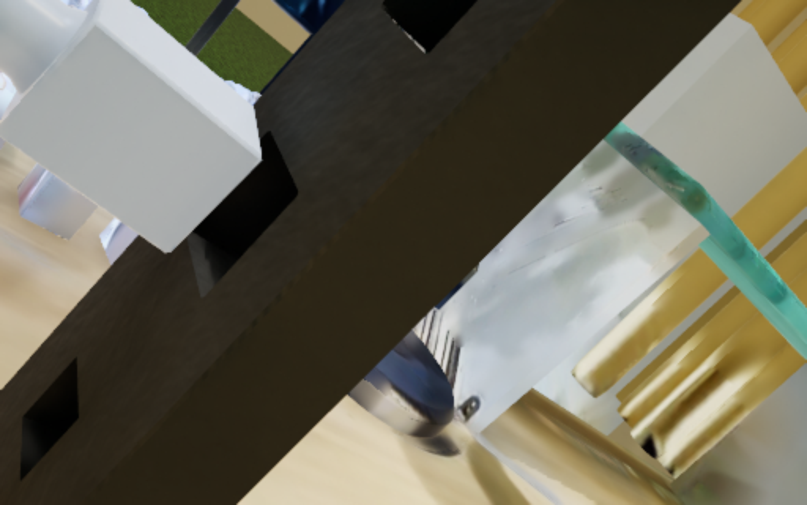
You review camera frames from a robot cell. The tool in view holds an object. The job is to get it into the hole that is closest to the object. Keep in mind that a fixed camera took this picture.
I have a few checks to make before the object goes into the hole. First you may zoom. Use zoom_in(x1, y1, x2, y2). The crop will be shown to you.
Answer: zoom_in(0, 0, 500, 500)
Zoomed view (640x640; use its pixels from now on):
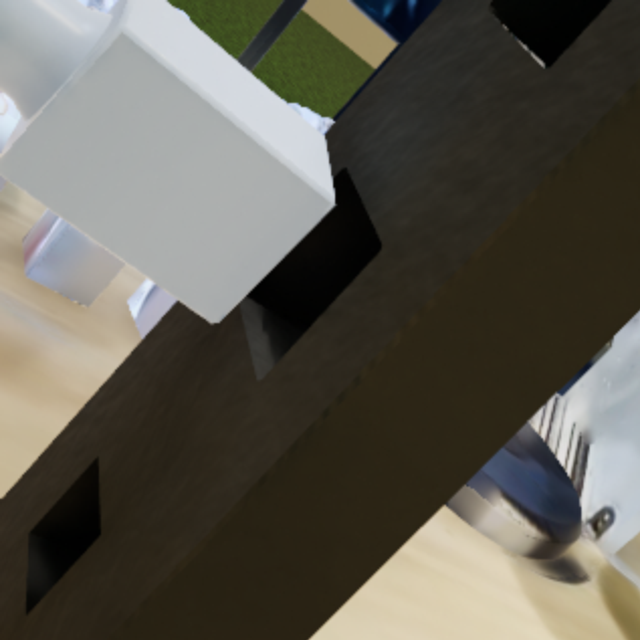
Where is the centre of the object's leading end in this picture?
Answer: (274, 228)
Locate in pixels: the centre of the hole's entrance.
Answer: (303, 269)
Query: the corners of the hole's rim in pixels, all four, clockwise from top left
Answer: (345, 165), (383, 247), (257, 383), (235, 287)
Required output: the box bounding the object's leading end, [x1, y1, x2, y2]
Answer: [215, 137, 339, 329]
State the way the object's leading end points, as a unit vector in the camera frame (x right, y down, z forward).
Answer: [0.67, 0.56, 0.48]
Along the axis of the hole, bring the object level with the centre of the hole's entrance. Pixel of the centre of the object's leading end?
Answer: (302, 247)
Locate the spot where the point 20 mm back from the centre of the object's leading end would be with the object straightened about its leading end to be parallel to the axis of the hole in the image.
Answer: (152, 146)
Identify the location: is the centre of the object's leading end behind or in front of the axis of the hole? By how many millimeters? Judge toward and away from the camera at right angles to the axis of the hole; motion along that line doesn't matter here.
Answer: Behind, 4 mm
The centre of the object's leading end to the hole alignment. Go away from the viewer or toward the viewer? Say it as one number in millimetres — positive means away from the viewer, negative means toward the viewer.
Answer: -4
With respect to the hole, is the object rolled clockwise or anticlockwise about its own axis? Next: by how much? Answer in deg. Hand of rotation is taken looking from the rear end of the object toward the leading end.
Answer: Clockwise, 2°
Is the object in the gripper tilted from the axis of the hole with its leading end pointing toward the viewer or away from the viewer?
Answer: Toward
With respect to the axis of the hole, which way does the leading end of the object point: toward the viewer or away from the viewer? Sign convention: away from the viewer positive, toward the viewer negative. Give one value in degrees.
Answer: -6
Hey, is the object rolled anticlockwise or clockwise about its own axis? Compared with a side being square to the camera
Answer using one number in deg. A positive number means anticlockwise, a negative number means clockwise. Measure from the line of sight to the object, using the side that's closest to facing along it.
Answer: -18
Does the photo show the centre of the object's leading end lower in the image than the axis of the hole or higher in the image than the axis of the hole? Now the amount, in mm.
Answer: Higher, 2 mm
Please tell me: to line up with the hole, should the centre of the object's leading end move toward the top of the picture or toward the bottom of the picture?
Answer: Down
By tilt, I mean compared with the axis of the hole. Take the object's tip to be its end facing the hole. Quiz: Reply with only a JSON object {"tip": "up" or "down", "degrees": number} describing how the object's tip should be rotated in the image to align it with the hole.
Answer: {"tip": "up", "degrees": 4}
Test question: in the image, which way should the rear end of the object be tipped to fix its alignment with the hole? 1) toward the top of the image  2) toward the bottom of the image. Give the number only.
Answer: 2
